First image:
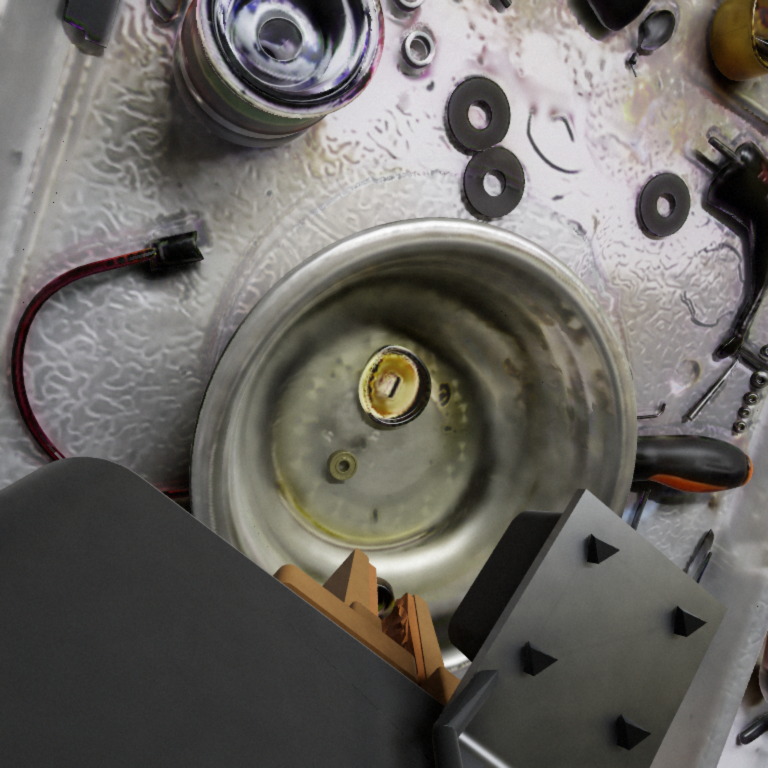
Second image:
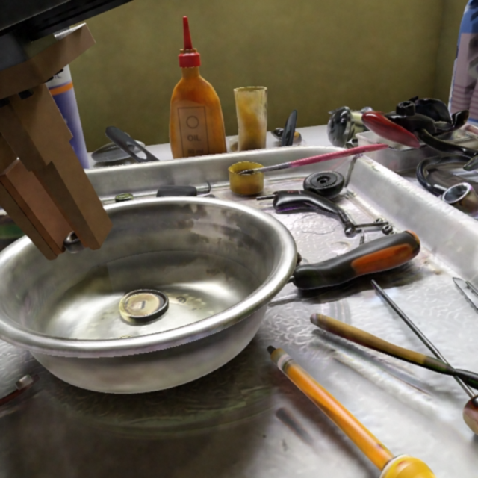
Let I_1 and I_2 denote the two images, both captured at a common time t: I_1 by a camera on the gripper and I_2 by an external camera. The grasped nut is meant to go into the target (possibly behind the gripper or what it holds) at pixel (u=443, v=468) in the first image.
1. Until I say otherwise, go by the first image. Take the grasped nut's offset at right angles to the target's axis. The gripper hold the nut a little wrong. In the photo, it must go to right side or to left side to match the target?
Right side
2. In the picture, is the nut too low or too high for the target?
It's too low in the picture.
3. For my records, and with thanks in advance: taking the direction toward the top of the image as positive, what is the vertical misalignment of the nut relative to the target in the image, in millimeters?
-23.6 mm
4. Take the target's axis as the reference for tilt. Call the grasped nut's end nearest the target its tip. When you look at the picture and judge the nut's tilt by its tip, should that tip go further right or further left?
The tip should go further left.
